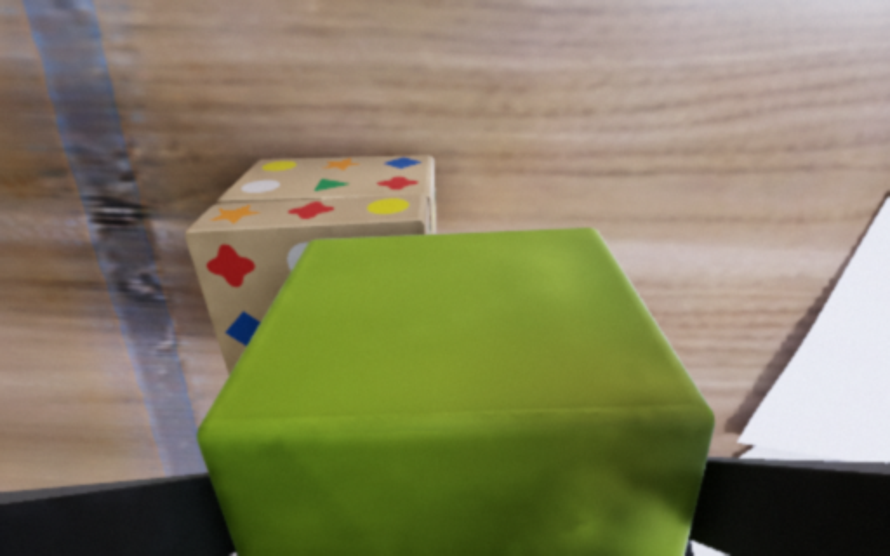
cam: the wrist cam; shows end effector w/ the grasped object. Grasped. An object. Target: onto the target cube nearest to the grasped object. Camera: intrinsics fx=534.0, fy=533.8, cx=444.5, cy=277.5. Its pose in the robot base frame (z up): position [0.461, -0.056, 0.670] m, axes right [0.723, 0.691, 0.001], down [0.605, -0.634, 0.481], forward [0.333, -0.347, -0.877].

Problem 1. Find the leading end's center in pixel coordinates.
[457, 350]
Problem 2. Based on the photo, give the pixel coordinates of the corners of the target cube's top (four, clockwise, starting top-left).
[179, 231], [425, 219], [440, 408], [238, 416]
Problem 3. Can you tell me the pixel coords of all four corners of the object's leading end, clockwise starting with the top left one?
[307, 237], [597, 224], [579, 442], [346, 449]
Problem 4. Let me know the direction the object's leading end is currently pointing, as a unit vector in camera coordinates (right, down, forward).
[0.01, -0.46, 0.89]
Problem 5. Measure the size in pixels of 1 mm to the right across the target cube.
4.1
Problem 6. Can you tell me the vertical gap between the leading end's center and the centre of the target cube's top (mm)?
14.4 mm
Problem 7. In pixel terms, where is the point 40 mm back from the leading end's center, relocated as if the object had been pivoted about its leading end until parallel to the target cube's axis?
[462, 506]
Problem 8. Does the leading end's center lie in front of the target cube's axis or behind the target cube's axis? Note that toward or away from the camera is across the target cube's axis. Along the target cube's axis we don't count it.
In front
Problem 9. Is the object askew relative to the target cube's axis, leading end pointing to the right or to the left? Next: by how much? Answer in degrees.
Right, 0.9 degrees
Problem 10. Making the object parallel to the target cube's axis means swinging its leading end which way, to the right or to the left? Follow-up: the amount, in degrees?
Left, 0.9 degrees
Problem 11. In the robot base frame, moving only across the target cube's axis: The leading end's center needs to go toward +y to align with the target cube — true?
No
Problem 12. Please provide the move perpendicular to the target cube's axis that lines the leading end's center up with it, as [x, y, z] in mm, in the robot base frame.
[-21.1, -25.5, 0.0]
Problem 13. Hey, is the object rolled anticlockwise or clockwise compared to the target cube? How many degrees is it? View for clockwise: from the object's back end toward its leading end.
Clockwise, 0.1 degrees
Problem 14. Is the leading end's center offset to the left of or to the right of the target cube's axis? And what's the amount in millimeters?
Right, 31.6 mm
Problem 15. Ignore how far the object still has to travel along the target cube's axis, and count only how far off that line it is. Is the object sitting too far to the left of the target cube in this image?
No
